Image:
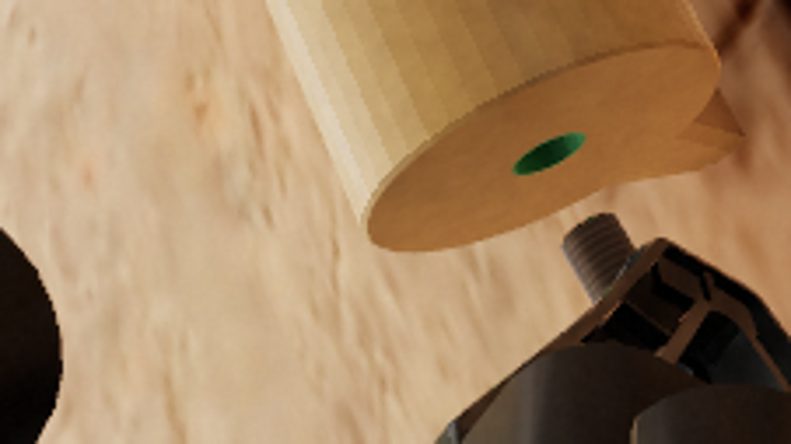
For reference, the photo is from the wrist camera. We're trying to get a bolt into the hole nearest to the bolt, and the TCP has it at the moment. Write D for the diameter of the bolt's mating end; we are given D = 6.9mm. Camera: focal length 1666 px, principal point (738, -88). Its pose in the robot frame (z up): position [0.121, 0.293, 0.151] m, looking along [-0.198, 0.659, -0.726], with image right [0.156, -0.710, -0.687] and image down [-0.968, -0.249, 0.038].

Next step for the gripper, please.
Swing the bolt's tail end 5 degrees left, pivoting on its leading end. Move the bolt 3.4 mm toward the camera. Then push it straight in.
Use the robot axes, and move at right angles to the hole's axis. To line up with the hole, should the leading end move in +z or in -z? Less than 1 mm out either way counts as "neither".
+z
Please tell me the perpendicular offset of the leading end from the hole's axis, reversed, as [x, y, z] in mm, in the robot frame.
[1.9, -1.5, 2.3]
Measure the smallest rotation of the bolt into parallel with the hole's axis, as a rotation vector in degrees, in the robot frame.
[-2, 2, -4]
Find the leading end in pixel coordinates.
(585, 227)
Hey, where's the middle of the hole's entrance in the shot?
(549, 154)
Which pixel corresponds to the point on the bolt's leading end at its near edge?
(581, 219)
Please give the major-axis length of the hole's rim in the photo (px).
74
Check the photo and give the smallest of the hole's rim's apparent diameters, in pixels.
24
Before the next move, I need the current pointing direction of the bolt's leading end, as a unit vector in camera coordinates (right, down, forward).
[-0.53, -0.76, 0.38]
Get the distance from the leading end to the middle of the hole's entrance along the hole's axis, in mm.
8.1
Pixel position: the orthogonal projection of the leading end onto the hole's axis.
(581, 220)
